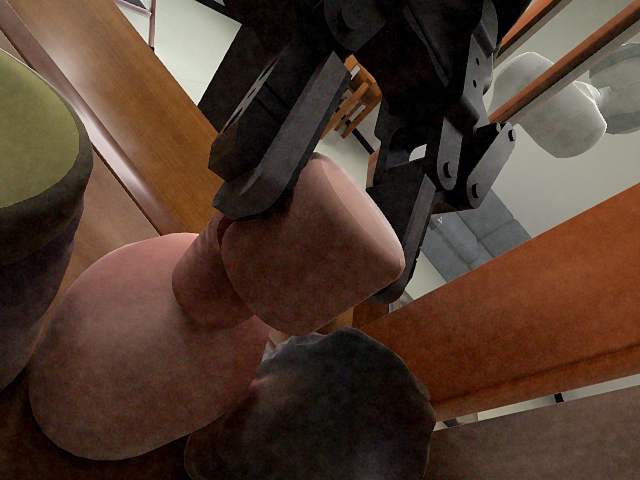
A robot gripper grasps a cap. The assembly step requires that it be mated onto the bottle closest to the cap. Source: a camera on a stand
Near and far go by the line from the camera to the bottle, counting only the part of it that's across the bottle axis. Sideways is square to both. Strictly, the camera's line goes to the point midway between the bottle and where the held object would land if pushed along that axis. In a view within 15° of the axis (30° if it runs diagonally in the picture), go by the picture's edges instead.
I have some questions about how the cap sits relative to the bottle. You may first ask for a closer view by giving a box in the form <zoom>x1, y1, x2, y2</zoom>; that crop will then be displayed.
<zoom>100, 110, 410, 420</zoom>
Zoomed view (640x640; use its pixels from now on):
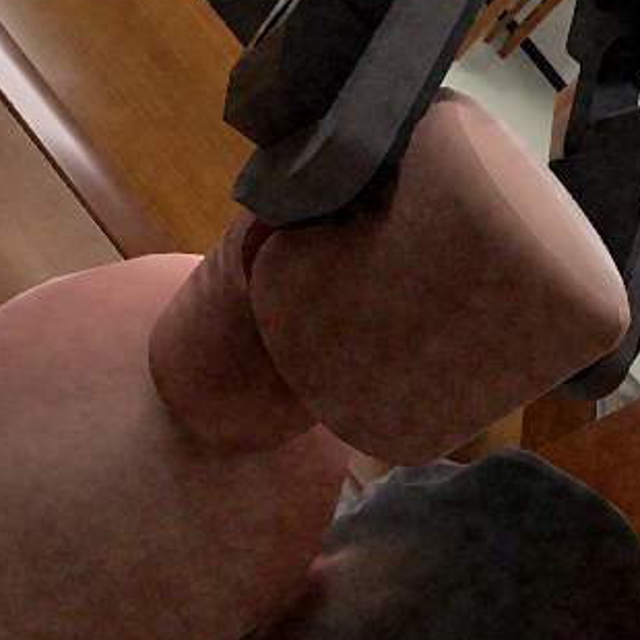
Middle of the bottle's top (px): (329, 280)
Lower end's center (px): (369, 336)
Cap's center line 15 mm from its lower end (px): (458, 266)
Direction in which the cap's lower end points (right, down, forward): [-0.73, 0.57, 0.37]
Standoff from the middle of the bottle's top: 0.56 cm
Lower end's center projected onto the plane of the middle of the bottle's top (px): (343, 358)

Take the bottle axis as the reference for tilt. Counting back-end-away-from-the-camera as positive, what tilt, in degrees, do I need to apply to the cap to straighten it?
-10 degrees

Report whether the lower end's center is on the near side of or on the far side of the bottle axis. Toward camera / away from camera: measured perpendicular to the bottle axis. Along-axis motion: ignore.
Near side
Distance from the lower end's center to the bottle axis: 1.20 cm
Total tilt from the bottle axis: 10 degrees
